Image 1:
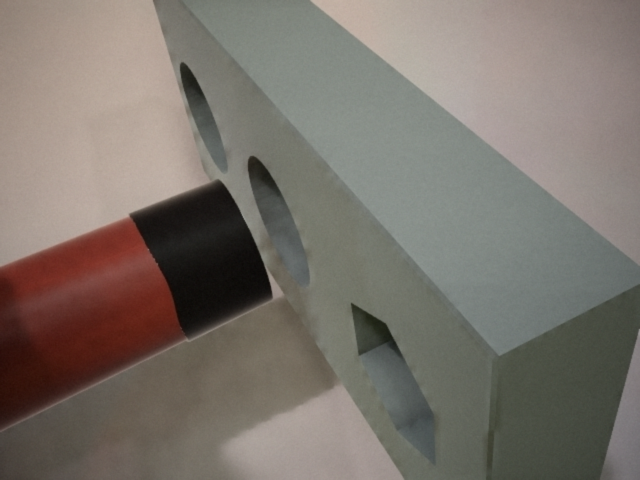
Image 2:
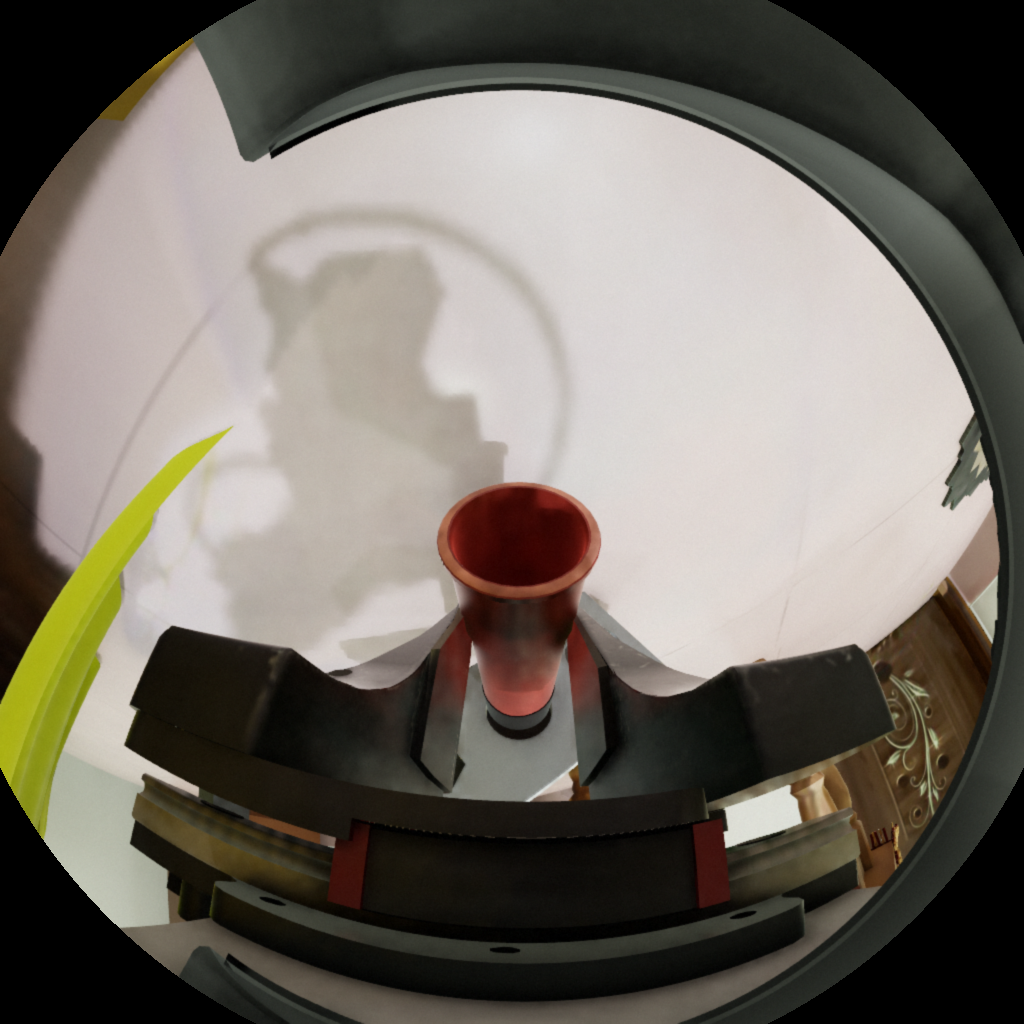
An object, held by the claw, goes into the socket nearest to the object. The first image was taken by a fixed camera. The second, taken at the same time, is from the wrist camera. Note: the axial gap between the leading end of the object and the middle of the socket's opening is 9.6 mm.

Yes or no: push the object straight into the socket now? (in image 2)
No. Move the object 0.17 cm nearer to the camera. Then push it straight in.
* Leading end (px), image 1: [244, 240]
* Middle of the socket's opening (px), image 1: [277, 222]
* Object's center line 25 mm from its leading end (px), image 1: [154, 279]
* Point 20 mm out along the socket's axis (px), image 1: [206, 252]
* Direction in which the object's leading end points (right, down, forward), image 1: [0.89, -0.40, 0.23]
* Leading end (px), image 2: [518, 700]
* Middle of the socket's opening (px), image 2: [519, 708]
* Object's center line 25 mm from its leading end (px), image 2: [518, 682]
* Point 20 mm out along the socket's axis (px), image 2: [519, 696]
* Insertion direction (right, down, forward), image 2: [0.00, 0.74, 0.68]
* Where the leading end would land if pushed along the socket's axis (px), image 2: [518, 705]
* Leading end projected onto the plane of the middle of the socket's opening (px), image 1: [277, 226]
